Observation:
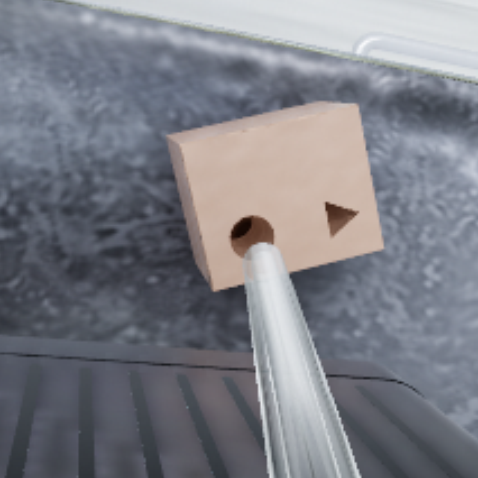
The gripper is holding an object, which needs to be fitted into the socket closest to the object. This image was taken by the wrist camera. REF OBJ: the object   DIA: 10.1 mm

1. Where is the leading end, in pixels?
(263,263)
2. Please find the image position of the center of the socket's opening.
(252,238)
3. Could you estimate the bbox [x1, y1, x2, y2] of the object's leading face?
[242, 243, 283, 282]
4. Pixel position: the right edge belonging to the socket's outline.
(274,237)
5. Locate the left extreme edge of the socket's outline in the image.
(229,238)
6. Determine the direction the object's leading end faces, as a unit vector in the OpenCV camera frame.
[-0.07, -0.22, 0.97]
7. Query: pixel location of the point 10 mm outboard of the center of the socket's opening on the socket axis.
(259,244)
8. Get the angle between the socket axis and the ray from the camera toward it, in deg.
13
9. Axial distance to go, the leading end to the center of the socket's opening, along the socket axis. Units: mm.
Can't tell exactly from nearly end-on: about 0 to 15 mm. A side view would settle it.
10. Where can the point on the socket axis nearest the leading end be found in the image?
(254,239)
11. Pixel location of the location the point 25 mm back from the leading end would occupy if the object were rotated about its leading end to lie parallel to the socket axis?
(283,283)
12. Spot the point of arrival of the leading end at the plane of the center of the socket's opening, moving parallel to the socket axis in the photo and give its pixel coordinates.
(261,261)
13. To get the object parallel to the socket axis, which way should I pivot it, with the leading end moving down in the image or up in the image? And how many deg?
0°
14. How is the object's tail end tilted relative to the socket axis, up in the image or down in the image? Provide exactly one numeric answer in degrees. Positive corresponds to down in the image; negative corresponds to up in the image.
0
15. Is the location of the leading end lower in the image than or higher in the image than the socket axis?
lower
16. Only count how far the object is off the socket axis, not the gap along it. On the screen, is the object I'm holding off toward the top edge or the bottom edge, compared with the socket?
bottom
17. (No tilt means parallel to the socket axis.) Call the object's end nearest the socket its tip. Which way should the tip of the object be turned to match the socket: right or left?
Left
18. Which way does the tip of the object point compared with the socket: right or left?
Right
